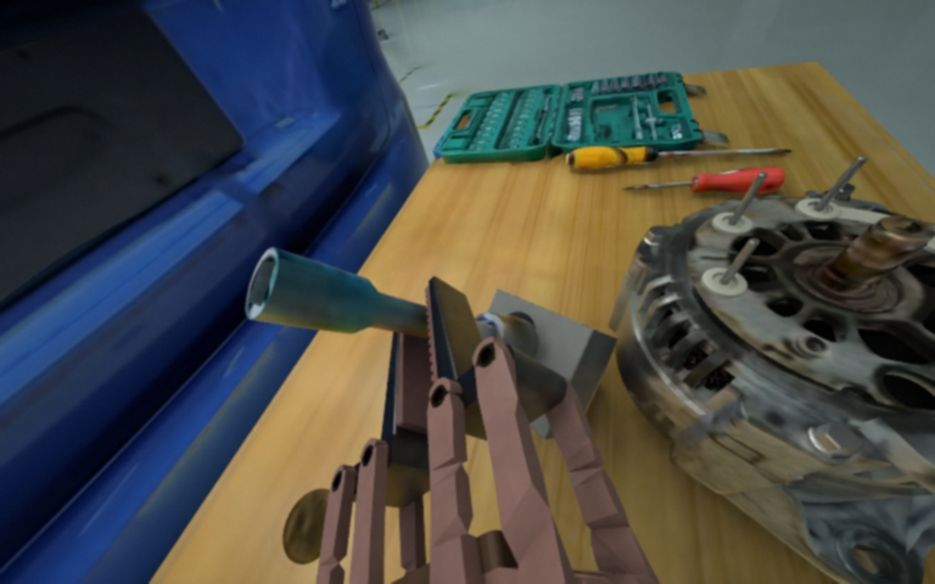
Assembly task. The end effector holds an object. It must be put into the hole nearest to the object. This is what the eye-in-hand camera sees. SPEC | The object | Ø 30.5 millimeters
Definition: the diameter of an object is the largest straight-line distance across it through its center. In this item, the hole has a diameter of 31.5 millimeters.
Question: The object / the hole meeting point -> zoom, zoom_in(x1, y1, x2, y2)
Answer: zoom_in(330, 190, 570, 430)
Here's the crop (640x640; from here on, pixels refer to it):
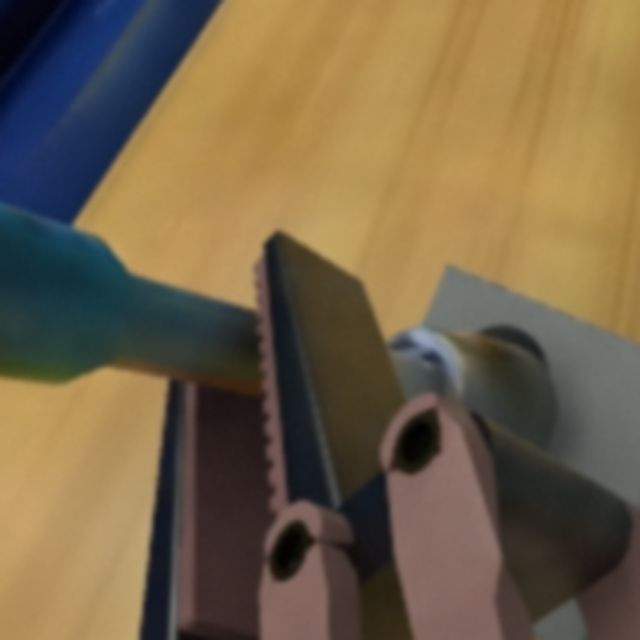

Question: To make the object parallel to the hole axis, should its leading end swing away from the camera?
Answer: no

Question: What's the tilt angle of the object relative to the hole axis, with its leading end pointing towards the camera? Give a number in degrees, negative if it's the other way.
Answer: -4

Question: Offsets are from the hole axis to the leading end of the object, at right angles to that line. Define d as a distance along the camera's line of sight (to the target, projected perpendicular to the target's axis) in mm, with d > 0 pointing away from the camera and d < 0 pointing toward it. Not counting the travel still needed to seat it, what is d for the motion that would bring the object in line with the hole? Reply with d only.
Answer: 5.8

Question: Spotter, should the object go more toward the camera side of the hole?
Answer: No

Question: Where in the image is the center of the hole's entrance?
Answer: (495, 386)

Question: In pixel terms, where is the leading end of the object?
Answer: (501, 407)

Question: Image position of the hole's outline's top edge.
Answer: (509, 325)

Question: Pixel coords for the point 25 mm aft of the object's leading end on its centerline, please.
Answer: (441, 395)

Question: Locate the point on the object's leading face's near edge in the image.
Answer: (558, 421)

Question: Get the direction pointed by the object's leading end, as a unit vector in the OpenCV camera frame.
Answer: [0.65, 0.23, 0.72]

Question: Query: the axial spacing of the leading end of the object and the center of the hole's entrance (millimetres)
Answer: 3.7

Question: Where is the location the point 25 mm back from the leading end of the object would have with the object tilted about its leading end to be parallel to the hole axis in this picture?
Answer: (436, 393)

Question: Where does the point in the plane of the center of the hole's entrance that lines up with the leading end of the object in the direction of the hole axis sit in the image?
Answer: (510, 409)
